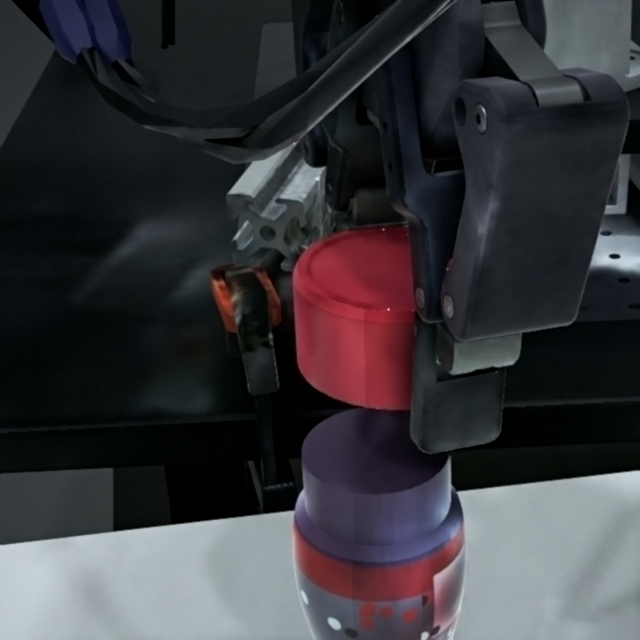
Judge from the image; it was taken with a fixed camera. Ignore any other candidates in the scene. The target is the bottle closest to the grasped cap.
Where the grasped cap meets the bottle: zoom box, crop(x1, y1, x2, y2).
crop(220, 210, 610, 600)
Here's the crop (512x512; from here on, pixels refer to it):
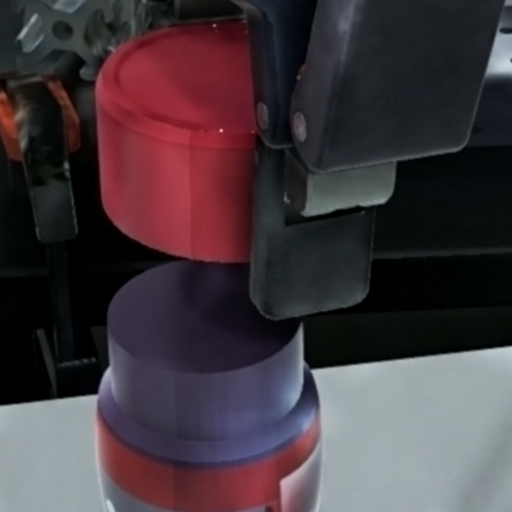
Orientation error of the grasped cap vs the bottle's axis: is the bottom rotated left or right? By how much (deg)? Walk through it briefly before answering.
Bottom at (231, 195)
20 mm back along its center line: (230, 105)
If it were straight, that would be at (229, 108)
The difference has a component of 1.9 px right
At about 5.19 px/mm, that's 1.9 / 5.19 = 0.4 mm
Its tail end leans asin(0.4 / 20) = 1° that way, so its bottom points left
So: 1 deg left
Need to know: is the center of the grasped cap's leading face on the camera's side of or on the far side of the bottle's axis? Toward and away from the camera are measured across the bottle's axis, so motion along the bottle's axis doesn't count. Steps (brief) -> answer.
Bottom at (231, 195), bottle at (204, 312)
Gap along the axis ≈ 36.0 mm
Pushed straight on, it lands at (234, 340)
Its miss has a component of 28.1 px towards the camera
Scale that way ≈ 2.86 px/mm
Offset = 28.1 / 2.86 = 9.8 mm
So: camera's side
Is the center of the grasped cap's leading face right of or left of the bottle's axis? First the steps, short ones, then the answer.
Bottom at (231, 195), bottle at (204, 312)
Gap along the axis ≈ 36.0 mm
Pushed straight on, it lands at (234, 340)
Its miss has a component of 29.5 px right
Scale that way ≈ 4.72 px/mm
Offset = 29.5 / 4.72 = 6.2 mm
So: right
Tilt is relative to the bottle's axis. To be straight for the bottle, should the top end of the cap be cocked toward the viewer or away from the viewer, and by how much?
Toward the viewer, 3°
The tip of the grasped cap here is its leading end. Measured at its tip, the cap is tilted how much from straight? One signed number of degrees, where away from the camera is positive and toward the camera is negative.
-3°
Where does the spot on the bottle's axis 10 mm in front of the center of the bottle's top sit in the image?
(202, 274)
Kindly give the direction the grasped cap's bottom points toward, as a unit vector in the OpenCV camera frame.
[0.03, 0.88, 0.47]
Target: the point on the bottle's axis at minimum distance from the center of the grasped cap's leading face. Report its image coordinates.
(199, 170)
